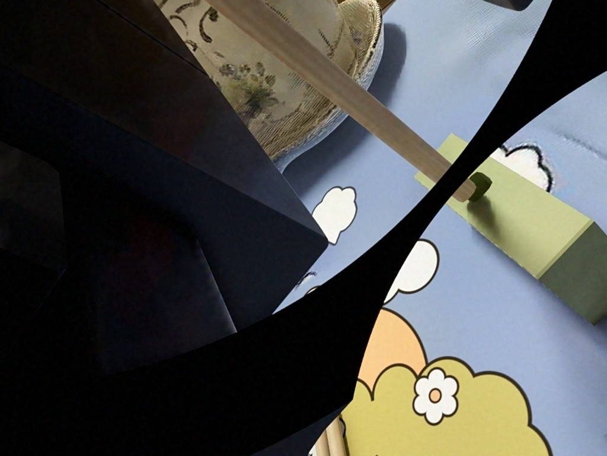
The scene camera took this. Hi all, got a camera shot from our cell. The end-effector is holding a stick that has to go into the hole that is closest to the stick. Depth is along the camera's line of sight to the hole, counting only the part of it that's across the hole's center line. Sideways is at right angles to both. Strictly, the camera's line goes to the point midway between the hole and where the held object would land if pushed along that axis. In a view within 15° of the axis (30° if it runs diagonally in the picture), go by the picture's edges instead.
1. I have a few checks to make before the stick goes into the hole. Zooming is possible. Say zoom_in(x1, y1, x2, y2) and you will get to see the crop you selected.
zoom_in(390, 120, 510, 240)
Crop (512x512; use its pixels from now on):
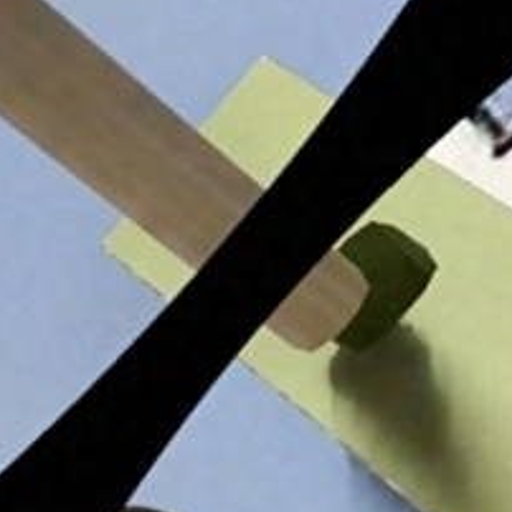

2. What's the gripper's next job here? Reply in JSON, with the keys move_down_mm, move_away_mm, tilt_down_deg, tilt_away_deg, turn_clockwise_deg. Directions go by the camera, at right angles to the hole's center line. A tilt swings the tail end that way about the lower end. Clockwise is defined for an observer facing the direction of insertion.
{"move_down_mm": -2.9, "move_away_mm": 3.8, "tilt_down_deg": -1, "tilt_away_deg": 5, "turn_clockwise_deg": 0}
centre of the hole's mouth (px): (366, 285)
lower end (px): (320, 305)
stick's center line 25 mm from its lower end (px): (108, 131)
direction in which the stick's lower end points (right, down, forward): [0.68, 0.36, 0.64]
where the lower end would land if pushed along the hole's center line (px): (366, 346)
